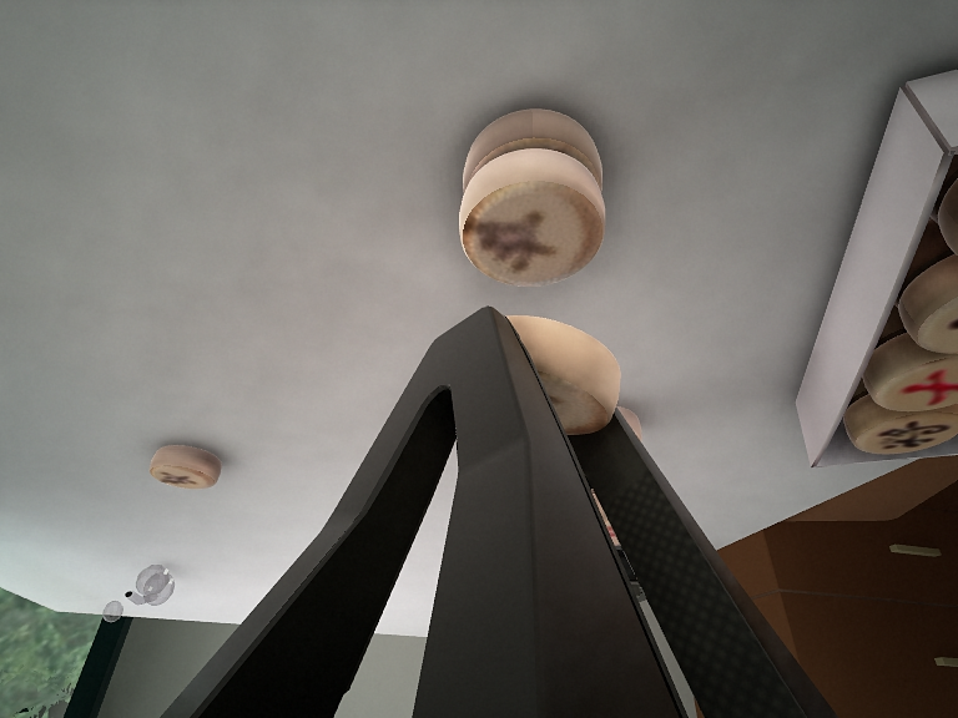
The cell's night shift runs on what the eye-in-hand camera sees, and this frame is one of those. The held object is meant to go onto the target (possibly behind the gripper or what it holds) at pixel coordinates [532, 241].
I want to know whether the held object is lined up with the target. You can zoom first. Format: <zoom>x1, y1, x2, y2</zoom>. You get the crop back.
<zoom>330, 120, 640, 430</zoom>
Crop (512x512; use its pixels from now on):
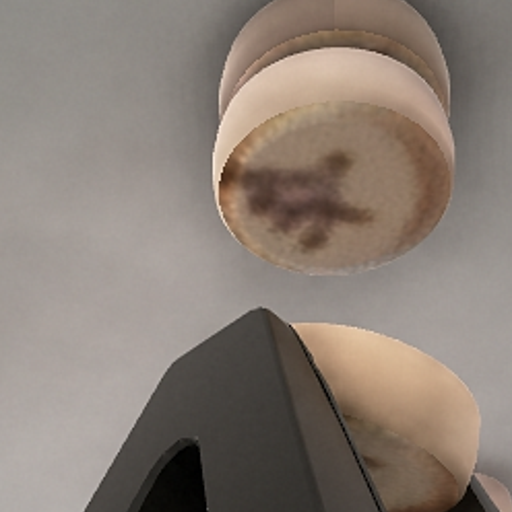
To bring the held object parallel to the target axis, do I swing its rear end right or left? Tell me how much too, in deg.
16.6° right
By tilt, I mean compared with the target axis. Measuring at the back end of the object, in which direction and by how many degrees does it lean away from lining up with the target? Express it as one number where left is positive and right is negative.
+16.6°
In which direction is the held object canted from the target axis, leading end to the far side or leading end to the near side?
Near side
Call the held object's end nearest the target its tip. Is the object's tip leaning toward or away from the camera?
It's leaning toward the camera.
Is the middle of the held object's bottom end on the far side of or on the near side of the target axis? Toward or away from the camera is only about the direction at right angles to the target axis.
Far side
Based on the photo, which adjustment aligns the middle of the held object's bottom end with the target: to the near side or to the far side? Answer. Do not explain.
Near side
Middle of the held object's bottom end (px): (355, 386)
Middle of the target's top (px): (333, 201)
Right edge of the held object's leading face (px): (482, 413)
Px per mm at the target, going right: 9.2
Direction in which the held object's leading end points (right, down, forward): [0.30, -0.86, 0.42]
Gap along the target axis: 18.9 mm
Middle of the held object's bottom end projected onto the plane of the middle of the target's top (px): (348, 255)
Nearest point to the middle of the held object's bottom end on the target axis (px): (338, 337)
